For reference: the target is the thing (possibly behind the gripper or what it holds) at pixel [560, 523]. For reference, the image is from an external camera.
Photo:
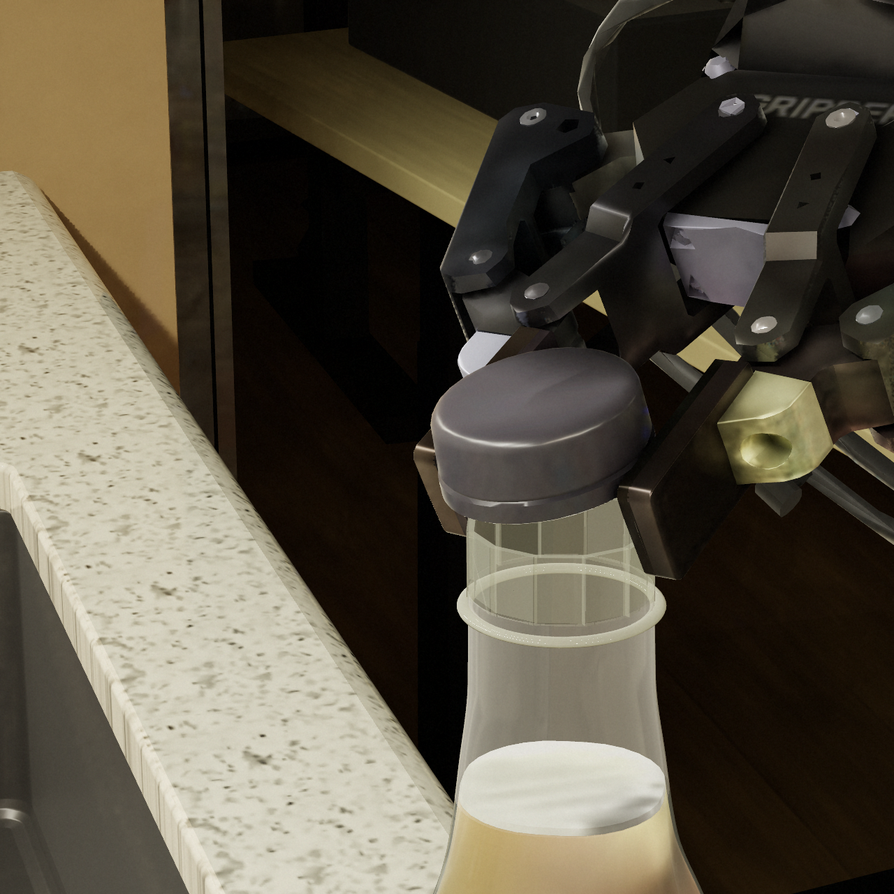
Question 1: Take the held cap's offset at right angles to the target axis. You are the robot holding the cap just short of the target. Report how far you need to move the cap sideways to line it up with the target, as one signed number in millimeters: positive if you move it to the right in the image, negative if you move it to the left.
+2 mm
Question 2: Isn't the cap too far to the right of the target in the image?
No
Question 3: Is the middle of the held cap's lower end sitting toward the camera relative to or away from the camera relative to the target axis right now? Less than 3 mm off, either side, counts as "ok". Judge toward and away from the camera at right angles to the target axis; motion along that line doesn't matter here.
ok
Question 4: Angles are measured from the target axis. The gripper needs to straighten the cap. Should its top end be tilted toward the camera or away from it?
away
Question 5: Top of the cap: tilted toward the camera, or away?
Toward
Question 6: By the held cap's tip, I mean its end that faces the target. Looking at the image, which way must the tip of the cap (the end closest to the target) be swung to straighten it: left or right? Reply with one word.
left
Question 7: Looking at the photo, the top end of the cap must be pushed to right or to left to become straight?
right
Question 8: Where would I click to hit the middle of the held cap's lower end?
[550, 469]
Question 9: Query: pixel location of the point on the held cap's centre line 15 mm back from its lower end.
[534, 396]
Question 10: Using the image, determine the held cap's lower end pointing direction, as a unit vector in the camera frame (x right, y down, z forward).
[0.21, 0.88, 0.43]
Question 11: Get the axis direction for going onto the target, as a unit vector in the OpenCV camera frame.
[0.01, 0.94, 0.33]
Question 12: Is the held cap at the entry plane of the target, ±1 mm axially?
No
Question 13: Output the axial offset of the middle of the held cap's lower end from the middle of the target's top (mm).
10 mm
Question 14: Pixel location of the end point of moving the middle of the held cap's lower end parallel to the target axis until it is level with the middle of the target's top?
[550, 521]
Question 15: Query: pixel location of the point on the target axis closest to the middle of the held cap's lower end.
[560, 472]
